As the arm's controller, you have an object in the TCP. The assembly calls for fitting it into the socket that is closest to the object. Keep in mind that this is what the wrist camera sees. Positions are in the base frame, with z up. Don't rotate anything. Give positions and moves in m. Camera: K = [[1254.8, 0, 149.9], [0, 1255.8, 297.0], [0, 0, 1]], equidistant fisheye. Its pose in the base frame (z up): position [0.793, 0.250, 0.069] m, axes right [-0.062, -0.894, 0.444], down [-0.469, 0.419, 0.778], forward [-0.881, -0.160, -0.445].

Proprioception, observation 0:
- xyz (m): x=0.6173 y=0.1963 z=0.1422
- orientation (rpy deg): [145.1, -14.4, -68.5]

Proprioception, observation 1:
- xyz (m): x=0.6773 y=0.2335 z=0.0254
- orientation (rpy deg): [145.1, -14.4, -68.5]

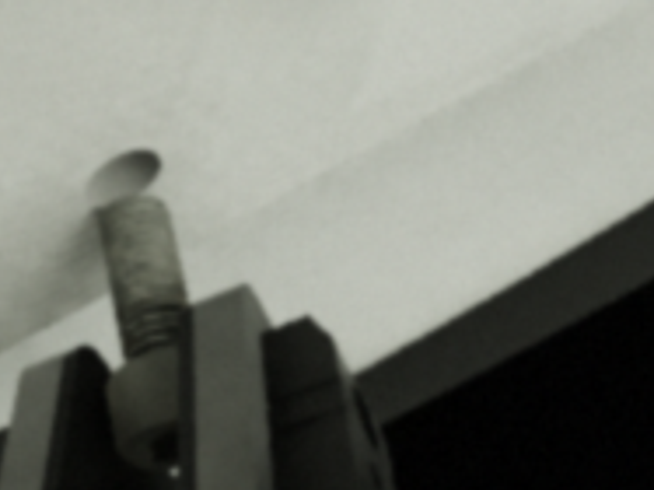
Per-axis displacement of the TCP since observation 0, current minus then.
x=0.0600 y=0.0372 z=-0.1168

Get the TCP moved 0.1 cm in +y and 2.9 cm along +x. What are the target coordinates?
x=0.7063 y=0.2345 z=0.0254

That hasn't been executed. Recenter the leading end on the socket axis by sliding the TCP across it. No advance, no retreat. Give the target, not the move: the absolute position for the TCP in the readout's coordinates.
x=0.6807 y=0.2332 z=0.0254
